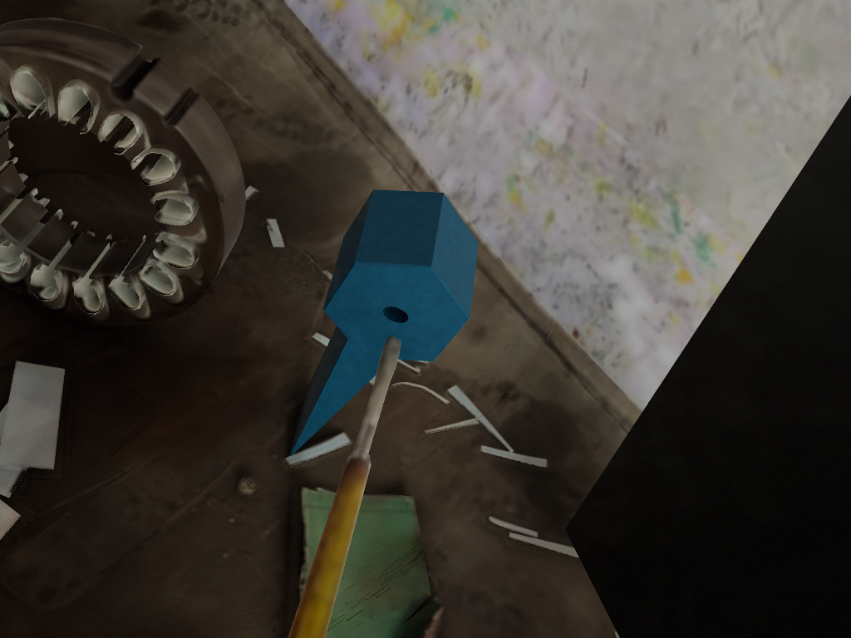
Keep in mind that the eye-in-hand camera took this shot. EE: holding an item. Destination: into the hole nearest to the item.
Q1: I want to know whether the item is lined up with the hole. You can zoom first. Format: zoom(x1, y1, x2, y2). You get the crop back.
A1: zoom(310, 220, 490, 400)
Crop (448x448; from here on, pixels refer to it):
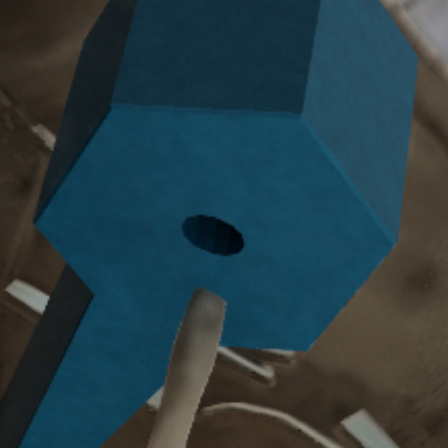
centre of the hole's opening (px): (212, 235)
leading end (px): (211, 294)
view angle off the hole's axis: 43.3°
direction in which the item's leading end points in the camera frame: [0.14, -0.55, 0.82]
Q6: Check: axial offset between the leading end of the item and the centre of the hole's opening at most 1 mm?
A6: no
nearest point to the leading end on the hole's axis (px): (195, 321)
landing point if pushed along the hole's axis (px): (228, 208)
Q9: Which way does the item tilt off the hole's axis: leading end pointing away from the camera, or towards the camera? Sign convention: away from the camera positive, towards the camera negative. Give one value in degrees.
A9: 8.7
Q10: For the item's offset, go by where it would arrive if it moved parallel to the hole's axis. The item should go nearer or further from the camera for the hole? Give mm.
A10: Further, 4.6 mm.
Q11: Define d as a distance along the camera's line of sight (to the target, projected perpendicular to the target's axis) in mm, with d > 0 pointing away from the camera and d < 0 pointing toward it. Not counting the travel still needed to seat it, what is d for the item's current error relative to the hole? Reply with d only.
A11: -4.6
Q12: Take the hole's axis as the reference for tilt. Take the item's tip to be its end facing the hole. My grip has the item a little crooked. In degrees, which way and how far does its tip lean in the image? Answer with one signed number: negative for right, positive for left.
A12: -3.3°
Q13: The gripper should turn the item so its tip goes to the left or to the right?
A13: So the tip goes to the left.
